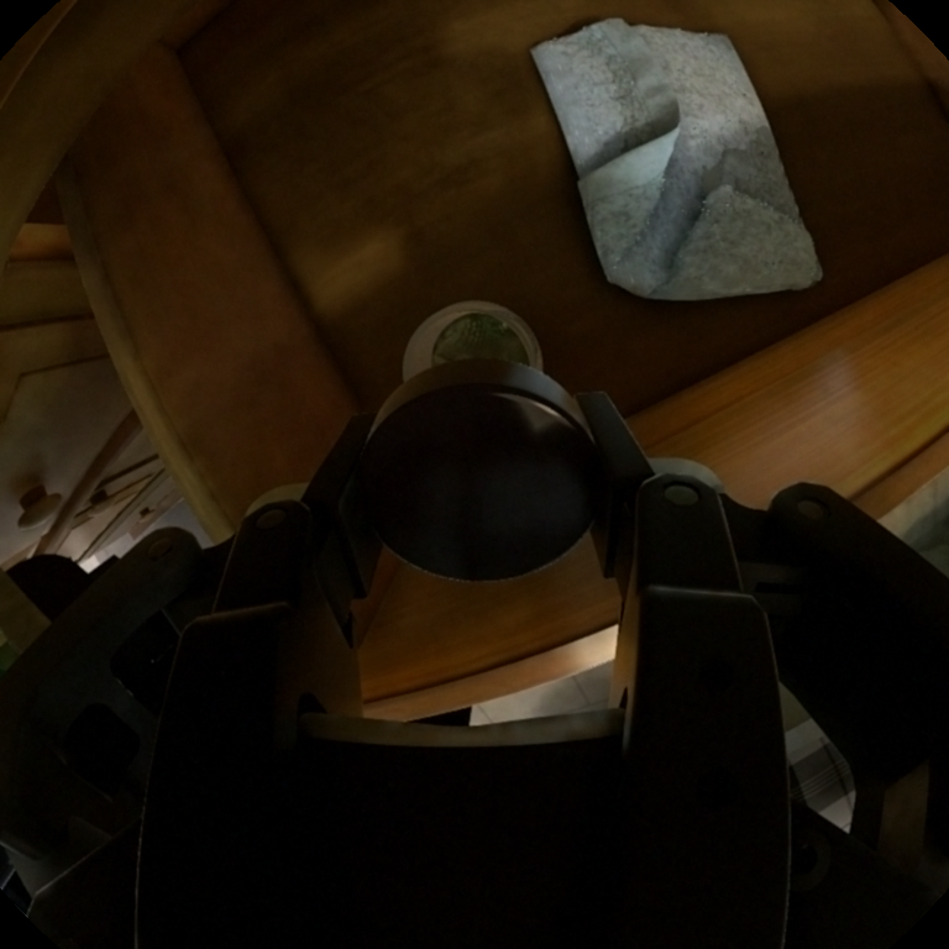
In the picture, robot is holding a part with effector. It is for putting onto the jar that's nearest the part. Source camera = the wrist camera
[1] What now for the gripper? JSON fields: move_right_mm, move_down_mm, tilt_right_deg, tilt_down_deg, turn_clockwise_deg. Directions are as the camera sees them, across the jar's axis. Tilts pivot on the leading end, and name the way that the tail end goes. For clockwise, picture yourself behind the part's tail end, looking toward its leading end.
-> {"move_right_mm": -7.0, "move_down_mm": -13.4, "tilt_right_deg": -5, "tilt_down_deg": -16, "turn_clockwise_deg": 0}

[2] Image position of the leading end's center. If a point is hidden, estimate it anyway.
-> x=480, y=463

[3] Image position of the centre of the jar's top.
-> x=469, y=372

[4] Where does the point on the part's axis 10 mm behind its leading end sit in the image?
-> x=480, y=494

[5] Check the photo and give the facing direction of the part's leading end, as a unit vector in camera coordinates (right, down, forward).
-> [0.02, -0.58, 0.81]

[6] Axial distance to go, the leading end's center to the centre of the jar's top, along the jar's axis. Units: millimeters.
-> Can't tell exactly from nearly end-on: about 32 to 46 mm. A look from the side would settle it.

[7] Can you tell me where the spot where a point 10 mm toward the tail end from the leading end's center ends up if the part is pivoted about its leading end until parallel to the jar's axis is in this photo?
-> x=474, y=480

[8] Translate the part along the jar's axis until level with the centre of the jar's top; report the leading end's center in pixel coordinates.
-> x=493, y=419
